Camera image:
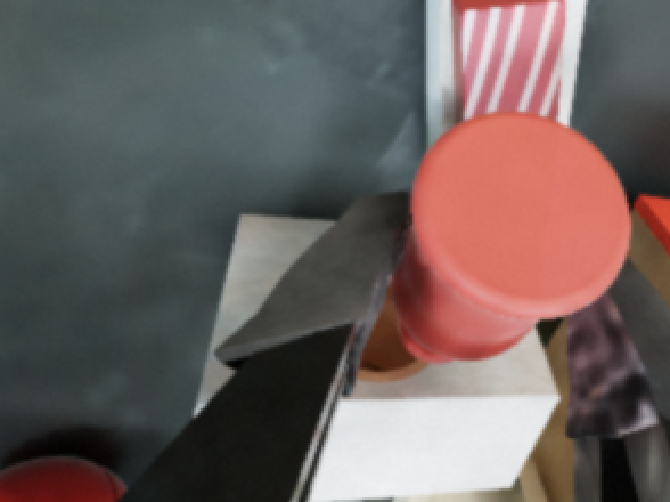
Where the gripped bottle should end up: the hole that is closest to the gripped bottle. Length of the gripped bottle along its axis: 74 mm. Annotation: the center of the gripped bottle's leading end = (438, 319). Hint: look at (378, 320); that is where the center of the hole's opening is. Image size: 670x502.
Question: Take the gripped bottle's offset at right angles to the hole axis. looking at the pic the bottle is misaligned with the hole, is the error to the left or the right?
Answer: to the right
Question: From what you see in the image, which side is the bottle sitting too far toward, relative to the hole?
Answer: The right
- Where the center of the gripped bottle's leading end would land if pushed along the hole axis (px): (424, 357)
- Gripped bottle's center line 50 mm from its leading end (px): (487, 253)
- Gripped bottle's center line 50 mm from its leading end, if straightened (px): (498, 152)
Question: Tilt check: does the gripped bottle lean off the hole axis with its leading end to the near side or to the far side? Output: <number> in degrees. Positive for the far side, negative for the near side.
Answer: 28
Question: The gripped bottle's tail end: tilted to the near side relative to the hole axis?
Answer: Yes
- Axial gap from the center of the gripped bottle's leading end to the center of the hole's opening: 14.1 mm
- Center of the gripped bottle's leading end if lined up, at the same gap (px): (389, 282)
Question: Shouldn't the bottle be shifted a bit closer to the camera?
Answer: No
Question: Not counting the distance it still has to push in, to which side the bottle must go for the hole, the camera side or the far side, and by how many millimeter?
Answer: To the far side, 6.3 mm.
